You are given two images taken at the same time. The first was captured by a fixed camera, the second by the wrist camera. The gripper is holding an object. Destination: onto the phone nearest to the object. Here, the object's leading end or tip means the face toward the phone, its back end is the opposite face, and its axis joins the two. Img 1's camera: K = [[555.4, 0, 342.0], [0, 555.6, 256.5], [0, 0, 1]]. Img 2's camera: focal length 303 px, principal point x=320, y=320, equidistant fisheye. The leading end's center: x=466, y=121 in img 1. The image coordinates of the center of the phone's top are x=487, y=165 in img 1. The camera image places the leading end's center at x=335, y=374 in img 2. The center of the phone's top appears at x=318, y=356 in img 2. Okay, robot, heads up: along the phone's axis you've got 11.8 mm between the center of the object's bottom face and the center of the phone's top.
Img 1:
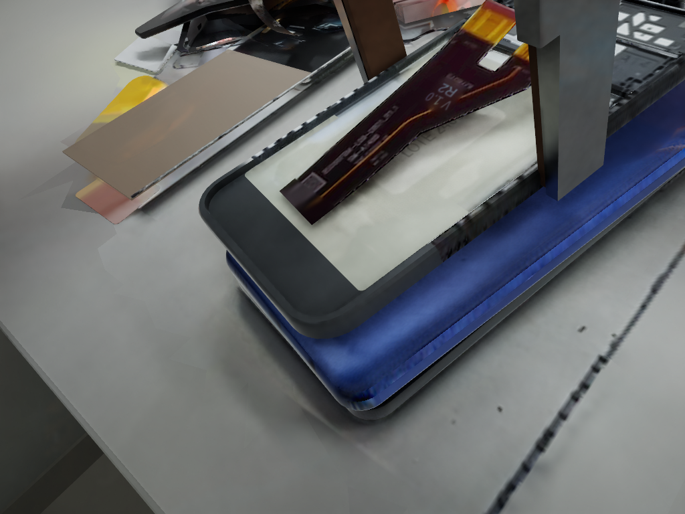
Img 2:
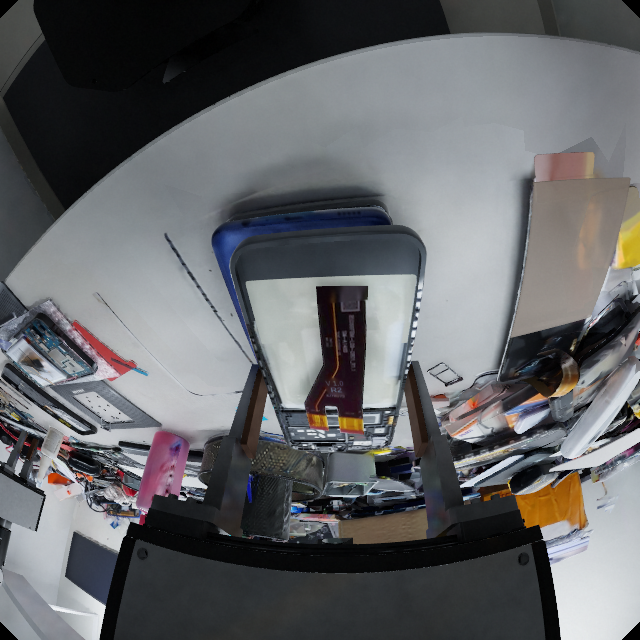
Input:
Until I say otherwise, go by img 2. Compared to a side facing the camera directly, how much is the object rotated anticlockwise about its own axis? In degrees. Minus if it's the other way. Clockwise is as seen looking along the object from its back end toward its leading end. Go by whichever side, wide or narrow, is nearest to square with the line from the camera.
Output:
3
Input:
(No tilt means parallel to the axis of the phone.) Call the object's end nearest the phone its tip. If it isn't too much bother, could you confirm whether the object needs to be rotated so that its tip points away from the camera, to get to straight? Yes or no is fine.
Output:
No
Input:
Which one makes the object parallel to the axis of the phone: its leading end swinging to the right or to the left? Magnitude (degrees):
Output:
1 degree left
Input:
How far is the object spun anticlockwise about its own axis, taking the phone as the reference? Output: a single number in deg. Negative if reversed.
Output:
-2
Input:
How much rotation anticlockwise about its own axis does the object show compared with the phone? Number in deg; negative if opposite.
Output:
-2
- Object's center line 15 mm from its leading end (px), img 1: x=460, y=79
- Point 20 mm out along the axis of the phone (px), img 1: x=484, y=109
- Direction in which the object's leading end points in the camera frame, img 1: [0.28, 0.63, 0.72]
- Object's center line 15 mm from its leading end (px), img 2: x=334, y=397
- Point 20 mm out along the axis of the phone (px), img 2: x=317, y=386
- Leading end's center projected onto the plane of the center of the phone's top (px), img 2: x=334, y=356
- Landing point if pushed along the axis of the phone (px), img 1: x=469, y=152
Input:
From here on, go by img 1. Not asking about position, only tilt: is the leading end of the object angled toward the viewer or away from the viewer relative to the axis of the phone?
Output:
Away
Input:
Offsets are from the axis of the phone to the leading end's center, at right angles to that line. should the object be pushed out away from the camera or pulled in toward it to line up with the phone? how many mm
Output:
pulled in toward the camera, 7.5 mm
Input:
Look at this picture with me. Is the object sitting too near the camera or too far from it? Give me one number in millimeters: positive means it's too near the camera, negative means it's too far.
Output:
-7.5 mm
